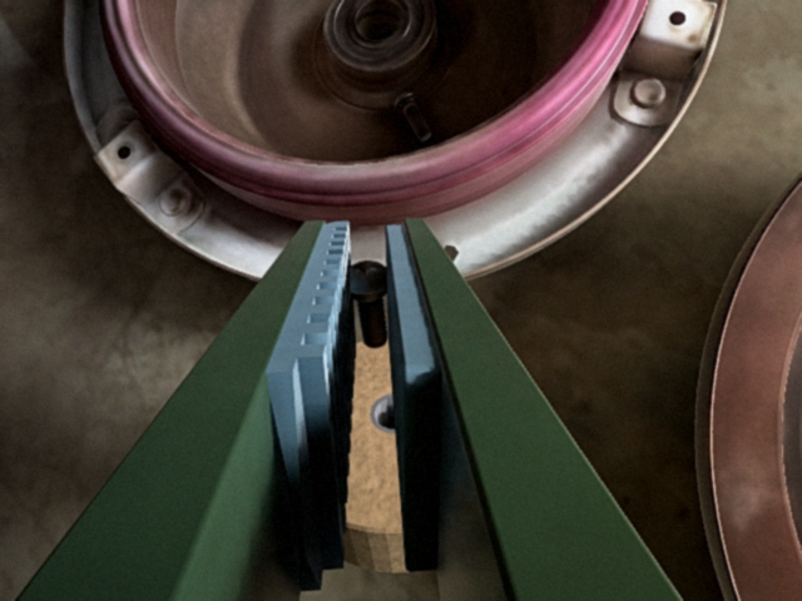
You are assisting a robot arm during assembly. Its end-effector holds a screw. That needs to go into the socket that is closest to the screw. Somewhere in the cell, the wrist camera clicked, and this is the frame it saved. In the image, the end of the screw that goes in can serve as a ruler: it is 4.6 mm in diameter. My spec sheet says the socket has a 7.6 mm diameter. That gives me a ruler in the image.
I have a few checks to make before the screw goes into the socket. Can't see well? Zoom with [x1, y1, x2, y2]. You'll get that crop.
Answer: [300, 220, 530, 450]
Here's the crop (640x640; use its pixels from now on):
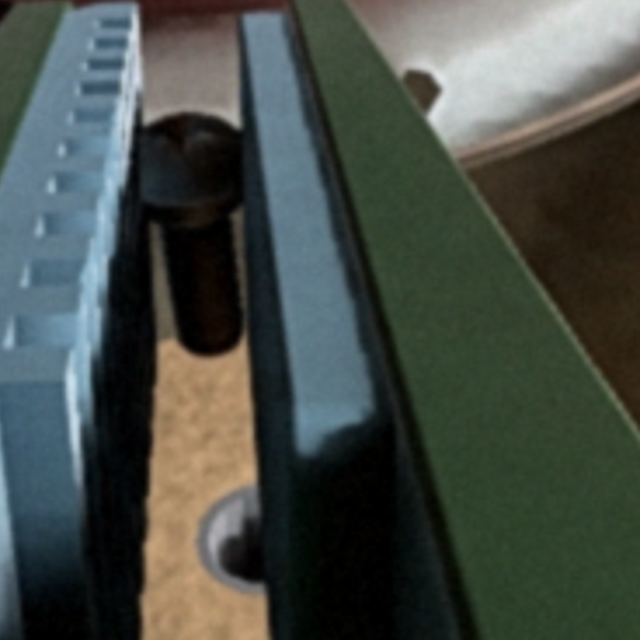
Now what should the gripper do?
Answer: Shift the screw 2.0 mm right and 8.0 mm toward the camera. Then slide it straight in.
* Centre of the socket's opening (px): (265, 535)
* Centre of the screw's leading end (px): (211, 336)
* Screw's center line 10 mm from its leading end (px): (194, 215)
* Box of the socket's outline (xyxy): [208, 491, 323, 583]
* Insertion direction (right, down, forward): [0.06, 0.80, 0.60]
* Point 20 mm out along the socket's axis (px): (240, 307)
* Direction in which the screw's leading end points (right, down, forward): [0.08, 0.80, 0.60]
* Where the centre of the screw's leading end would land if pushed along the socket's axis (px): (226, 452)
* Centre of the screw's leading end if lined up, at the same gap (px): (253, 418)
